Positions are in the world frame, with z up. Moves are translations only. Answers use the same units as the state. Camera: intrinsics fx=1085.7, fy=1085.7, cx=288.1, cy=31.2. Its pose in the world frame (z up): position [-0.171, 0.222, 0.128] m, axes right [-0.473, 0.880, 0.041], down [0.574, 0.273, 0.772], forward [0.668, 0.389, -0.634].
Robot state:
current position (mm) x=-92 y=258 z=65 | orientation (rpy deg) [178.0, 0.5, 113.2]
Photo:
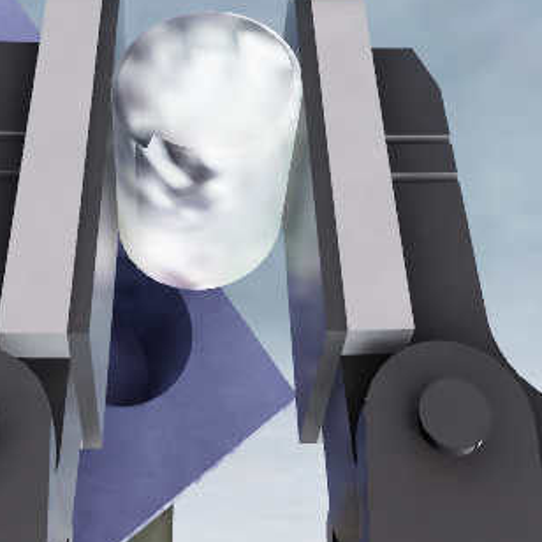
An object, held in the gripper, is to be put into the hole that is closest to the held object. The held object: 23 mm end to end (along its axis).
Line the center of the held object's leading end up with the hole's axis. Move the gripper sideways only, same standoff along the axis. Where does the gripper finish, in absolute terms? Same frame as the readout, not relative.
x=-92 y=258 z=68
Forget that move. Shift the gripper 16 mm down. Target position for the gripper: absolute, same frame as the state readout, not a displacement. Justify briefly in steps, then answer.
Now at x=-92 y=258 z=65
Move by x=0 y=0 z=-16
x: -92 + 0 = -92
y: 258 + 0 = 258
z: 65 - 16 = 49
Answer: x=-92 y=258 z=49
